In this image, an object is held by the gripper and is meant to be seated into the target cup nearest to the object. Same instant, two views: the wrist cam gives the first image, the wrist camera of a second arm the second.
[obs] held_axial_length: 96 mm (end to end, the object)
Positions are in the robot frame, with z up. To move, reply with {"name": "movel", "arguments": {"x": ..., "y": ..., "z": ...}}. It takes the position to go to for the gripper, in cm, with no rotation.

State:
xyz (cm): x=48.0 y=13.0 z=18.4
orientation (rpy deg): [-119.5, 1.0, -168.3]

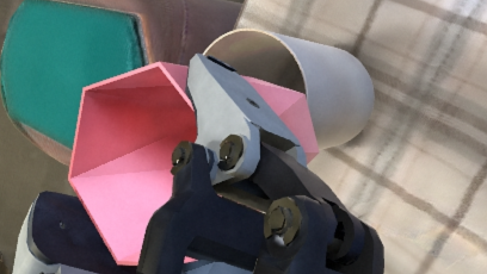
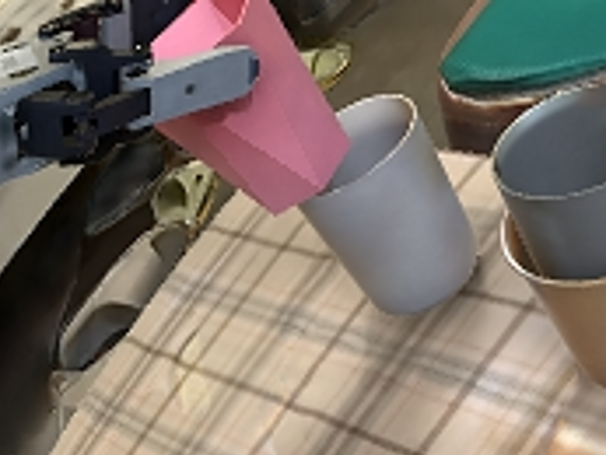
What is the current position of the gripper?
x=48.0 y=13.0 z=18.4

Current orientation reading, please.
[-119.5, 1.0, -168.3]
